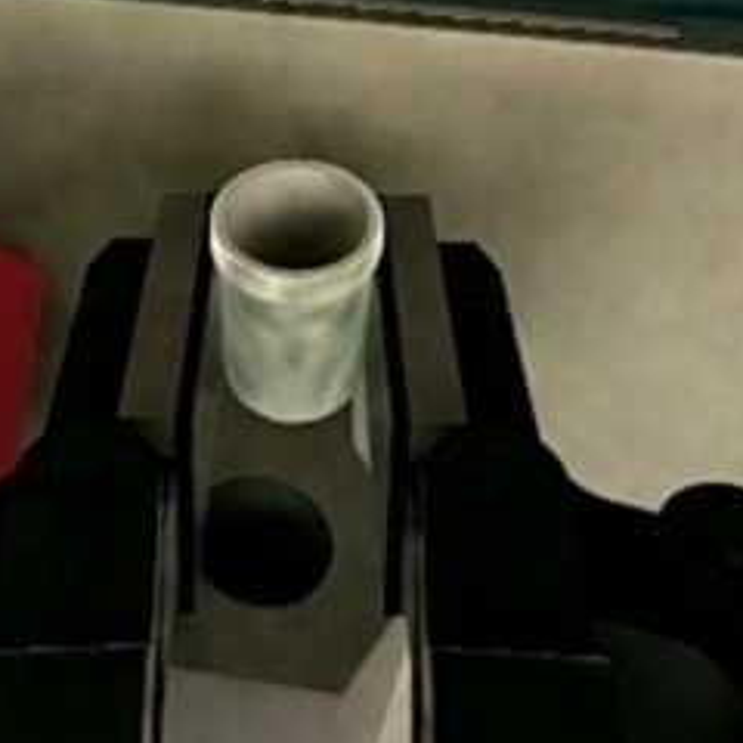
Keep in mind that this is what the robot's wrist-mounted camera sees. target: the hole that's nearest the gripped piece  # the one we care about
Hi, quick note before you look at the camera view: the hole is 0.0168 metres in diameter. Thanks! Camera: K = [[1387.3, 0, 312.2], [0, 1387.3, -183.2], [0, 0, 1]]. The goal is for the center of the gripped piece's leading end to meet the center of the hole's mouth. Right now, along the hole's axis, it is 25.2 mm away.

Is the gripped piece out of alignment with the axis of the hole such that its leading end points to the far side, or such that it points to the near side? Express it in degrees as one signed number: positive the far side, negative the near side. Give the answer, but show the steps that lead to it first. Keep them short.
Leading end at (294, 372)
20 mm back along its center line: (296, 230)
If it were straight, that would be at (327, 225)
The difference has a component of 10.1 px to the near side
At about 6.57 px/mm, that's 10.1 / 6.57 = 1.5 mm
Its rear end leans asin(1.5 / 20) = 4° that way, so its leading end points to the far side
Answer: 4
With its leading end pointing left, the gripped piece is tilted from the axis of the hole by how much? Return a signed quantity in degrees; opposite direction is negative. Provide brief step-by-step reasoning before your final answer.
Leading end at (294, 372)
20 mm back along its center line: (296, 230)
If it were straight, that would be at (327, 225)
The difference has a component of 28.7 px left
At about 9.97 px/mm, that's 28.7 / 9.97 = 2.9 mm
Its rear end leans asin(2.9 / 20) = 8° that way, so its leading end points right
Answer: -8
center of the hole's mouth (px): (260, 538)
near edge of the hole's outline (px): (245, 603)
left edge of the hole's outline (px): (189, 518)
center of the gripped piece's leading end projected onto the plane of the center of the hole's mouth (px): (257, 537)
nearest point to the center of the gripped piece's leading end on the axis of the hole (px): (297, 373)
